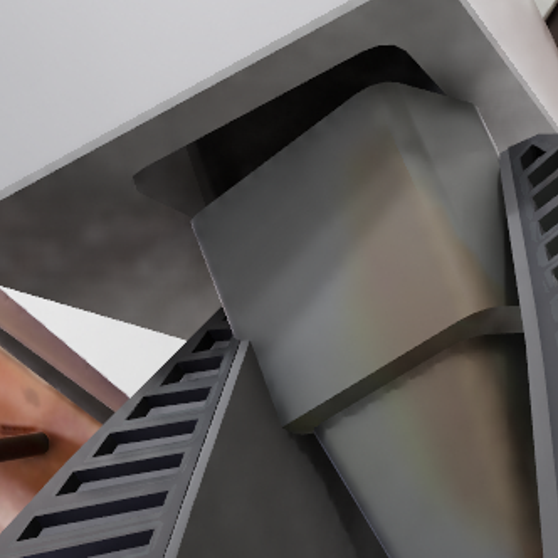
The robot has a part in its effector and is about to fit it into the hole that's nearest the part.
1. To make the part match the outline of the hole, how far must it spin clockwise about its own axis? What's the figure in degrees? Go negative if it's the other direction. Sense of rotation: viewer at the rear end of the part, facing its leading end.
16

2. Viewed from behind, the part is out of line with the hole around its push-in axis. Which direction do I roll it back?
Clockwise

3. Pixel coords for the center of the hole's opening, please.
x=301, y=147

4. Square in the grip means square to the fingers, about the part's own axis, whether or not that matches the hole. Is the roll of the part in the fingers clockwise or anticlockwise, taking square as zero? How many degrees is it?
15° anticlockwise

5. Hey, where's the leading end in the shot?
x=335, y=166

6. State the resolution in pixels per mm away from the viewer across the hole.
4.9

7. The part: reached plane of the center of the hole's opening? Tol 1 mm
Yes

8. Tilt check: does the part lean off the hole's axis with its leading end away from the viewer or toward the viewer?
Toward

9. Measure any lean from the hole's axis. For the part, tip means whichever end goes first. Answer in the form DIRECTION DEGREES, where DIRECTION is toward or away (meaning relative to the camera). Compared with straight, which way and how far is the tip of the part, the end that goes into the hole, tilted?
toward 2

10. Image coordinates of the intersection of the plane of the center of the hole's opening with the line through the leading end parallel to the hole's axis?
x=332, y=158

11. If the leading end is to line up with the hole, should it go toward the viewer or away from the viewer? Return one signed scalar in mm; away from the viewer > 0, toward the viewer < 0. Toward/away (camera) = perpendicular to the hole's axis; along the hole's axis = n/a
-4.6

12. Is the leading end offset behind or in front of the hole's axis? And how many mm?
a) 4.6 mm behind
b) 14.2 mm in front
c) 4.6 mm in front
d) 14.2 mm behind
a

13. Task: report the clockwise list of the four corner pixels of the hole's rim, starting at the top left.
x=117, y=181, x=391, y=35, x=466, y=116, x=230, y=236

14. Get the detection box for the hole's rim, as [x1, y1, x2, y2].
[117, 35, 466, 236]

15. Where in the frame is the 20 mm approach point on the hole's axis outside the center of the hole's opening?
x=377, y=351

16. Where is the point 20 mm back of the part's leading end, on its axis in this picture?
x=421, y=361
